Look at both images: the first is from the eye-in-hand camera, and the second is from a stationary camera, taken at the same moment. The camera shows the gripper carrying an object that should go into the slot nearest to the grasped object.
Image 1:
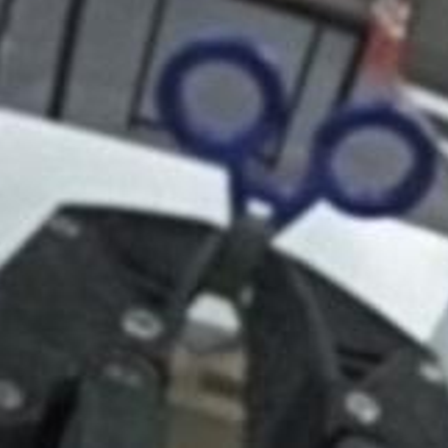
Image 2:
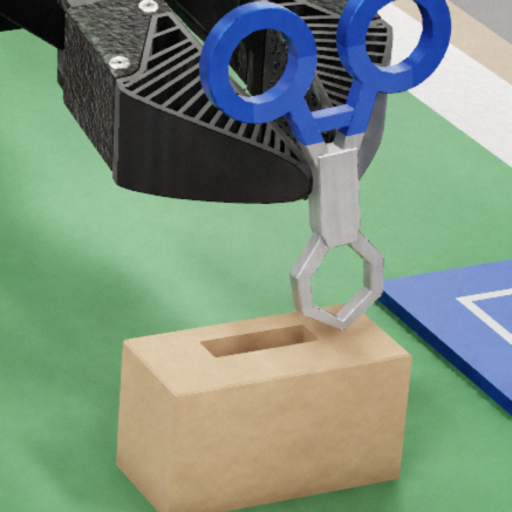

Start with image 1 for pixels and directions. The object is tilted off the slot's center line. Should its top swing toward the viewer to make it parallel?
No
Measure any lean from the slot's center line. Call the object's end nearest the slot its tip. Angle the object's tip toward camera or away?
toward
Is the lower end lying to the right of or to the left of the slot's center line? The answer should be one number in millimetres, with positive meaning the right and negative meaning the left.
-18.0
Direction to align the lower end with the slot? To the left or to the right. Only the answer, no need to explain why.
Right
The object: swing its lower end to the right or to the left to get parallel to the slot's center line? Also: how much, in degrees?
5.9° right
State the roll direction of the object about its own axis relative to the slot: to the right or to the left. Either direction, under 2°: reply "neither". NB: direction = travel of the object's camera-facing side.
neither
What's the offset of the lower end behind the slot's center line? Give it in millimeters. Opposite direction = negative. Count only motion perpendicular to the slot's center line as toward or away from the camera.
4.4
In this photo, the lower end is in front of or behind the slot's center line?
Behind
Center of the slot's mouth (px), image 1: [249, 393]
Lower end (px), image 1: [193, 350]
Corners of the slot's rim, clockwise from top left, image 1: [202, 369], [299, 395], [298, 417], [197, 390]
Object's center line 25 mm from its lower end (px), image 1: [225, 283]
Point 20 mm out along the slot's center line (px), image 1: [273, 337]
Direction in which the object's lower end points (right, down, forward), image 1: [-0.34, 0.73, 0.59]
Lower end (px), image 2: [339, 327]
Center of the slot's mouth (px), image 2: [259, 340]
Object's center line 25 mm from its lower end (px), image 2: [335, 228]
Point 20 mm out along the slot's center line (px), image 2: [265, 263]
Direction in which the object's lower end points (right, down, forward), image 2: [0.08, 0.91, 0.41]
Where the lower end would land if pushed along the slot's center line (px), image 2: [338, 341]
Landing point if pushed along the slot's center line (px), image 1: [190, 360]
